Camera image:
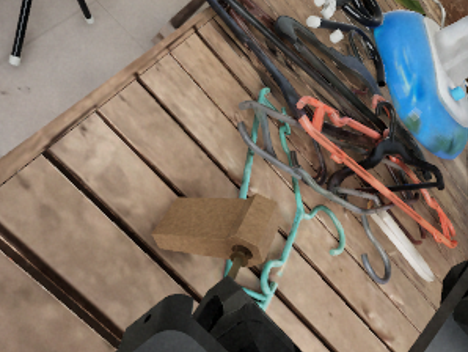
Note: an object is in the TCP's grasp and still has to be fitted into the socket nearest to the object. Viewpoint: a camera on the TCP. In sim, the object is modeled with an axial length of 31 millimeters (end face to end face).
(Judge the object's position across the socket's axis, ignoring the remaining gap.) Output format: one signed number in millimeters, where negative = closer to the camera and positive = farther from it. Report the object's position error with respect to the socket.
-3.1
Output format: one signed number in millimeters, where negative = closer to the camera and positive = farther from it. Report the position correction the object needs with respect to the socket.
3.1
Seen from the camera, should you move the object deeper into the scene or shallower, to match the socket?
Deeper
